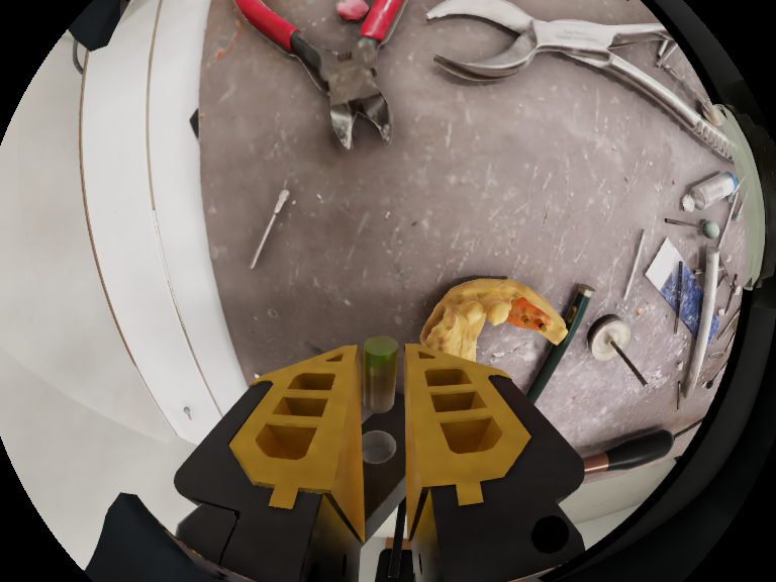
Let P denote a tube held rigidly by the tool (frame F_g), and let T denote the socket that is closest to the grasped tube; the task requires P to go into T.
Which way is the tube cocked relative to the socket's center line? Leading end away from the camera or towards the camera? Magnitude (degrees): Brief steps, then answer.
If it were straight, the tube would be seen about 43° from end-on
It's seen about 44° from end-on
Its rear end leans 44 - 43 = 1° away from the camera, so its leading end points towards the camera
So: towards, 1 degree

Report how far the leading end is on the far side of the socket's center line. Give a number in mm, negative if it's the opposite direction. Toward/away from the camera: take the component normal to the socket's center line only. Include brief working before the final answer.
Leading end at (378, 402), socket at (375, 446)
Gap along the axis ≈ 23.5 mm
Pushed straight in, it lands at (377, 438)
Its miss has a component of 8.3 px away from the camera
Scale that way ≈ 1.84 px/mm
Offset = 8.3 / 1.84 = 4.5 mm
So: 4.5

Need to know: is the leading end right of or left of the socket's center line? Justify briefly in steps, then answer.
Leading end at (378, 402), socket at (375, 446)
Gap along the axis ≈ 23.5 mm
Pushed straight in, it lands at (377, 438)
Its miss has a component of 1.8 px right
Scale that way ≈ 2.36 px/mm
Offset = 1.8 / 2.36 = 0.8 mm
So: right
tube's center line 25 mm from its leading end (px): (380, 348)
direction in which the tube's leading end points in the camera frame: [-0.04, 0.92, 0.39]
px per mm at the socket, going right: 2.4
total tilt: 1 degree
